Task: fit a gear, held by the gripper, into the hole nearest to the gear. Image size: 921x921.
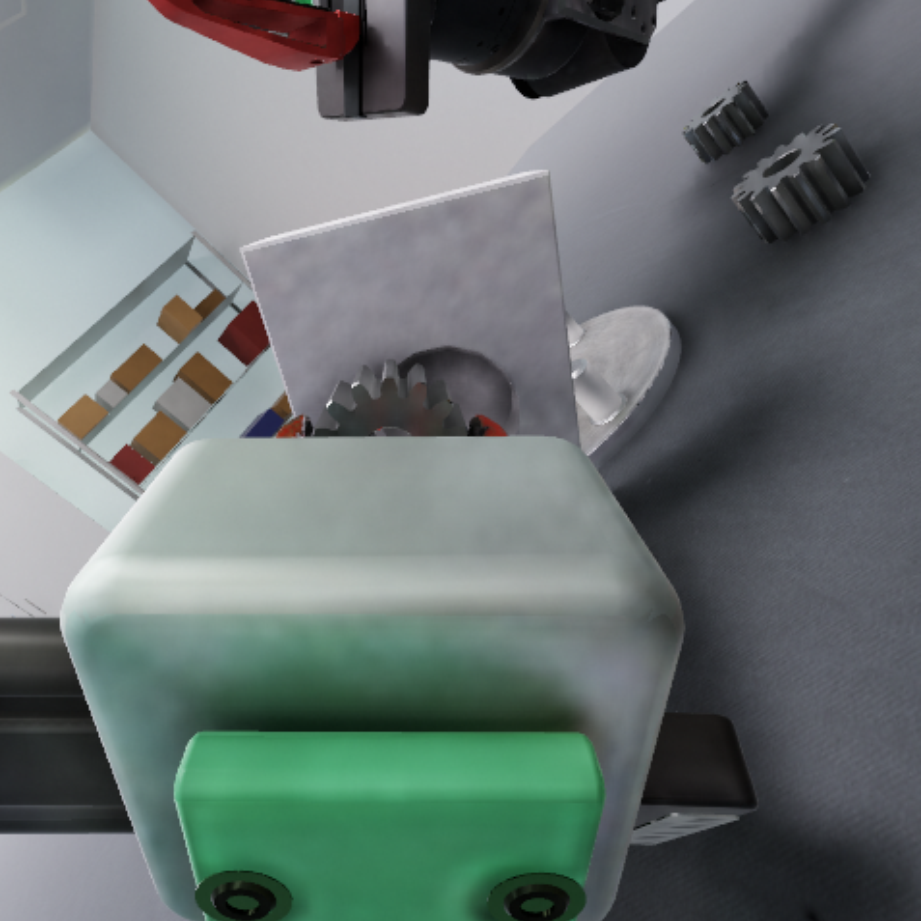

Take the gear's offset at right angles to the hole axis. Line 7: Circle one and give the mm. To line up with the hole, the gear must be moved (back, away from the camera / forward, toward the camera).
Forward, toward the camera, 1.0 mm

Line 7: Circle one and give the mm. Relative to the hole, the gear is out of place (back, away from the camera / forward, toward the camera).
Back, away from the camera, 1.0 mm

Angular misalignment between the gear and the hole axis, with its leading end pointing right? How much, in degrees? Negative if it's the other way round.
-1

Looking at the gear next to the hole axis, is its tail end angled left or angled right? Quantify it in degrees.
1° right

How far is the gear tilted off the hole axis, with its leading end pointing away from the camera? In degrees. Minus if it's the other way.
6

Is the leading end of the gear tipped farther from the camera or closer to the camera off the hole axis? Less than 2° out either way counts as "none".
Farther

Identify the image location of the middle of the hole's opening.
(445, 418)

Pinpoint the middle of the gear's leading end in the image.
(392, 428)

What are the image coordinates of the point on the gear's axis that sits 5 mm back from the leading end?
(391, 432)

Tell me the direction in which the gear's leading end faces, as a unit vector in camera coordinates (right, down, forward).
[0.03, -0.31, 0.95]

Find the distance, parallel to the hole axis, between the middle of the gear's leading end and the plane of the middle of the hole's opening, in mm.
4.3 mm

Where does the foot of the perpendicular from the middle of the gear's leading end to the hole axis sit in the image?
(446, 423)

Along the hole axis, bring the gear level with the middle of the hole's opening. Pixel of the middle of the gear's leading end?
(392, 422)
